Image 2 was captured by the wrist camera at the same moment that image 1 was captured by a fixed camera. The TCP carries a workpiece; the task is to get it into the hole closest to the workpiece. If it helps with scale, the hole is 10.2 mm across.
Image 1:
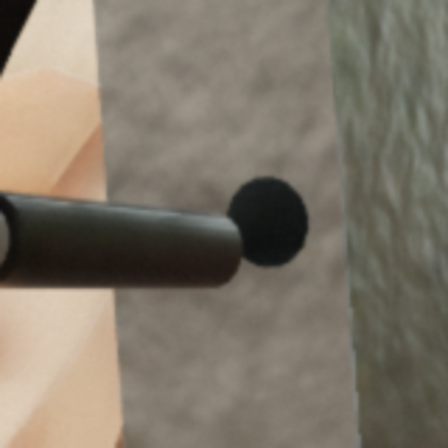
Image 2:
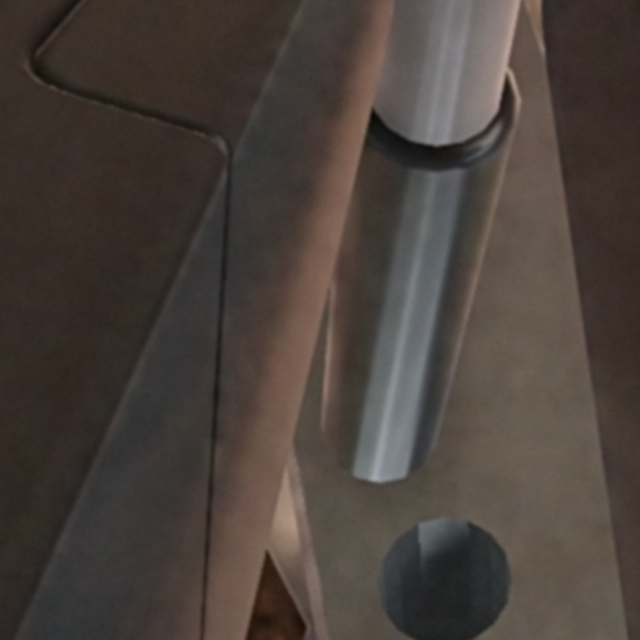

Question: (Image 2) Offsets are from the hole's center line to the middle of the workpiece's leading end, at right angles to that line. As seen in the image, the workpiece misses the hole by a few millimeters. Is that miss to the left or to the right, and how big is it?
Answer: To the left, 4.2 mm
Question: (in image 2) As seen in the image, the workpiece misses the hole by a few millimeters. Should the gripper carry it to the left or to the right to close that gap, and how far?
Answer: To the right, 4.2 mm
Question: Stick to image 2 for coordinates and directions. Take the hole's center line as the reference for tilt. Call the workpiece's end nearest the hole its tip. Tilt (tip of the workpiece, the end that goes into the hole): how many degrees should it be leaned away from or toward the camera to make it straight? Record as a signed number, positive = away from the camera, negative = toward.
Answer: -6°
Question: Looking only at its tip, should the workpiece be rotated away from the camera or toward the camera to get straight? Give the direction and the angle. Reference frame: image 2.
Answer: Toward the camera, 6°
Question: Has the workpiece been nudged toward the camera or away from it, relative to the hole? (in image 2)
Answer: Away from it
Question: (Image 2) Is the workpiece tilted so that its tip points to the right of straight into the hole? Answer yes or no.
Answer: no
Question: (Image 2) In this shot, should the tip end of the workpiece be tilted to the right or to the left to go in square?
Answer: It should be tilted to the right.
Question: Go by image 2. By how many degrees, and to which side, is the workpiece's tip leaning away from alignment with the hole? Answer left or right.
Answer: 6 degrees, left
